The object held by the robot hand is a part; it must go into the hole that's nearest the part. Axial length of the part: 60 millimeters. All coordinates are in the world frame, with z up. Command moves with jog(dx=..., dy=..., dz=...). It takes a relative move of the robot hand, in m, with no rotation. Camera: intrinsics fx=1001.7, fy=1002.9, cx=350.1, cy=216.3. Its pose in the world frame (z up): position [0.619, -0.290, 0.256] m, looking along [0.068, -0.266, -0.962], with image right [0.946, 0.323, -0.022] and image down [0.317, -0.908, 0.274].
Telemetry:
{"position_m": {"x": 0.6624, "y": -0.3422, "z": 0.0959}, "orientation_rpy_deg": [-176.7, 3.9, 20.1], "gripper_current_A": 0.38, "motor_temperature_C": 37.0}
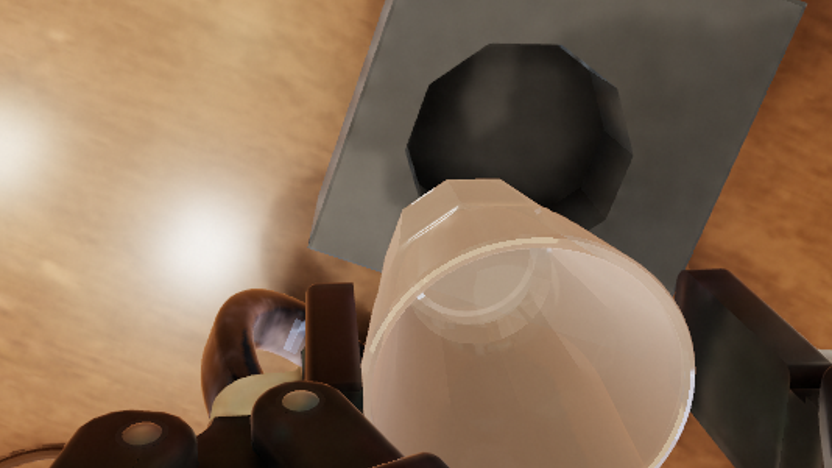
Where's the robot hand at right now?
{"x": 0.6624, "y": -0.3422, "z": 0.0959}
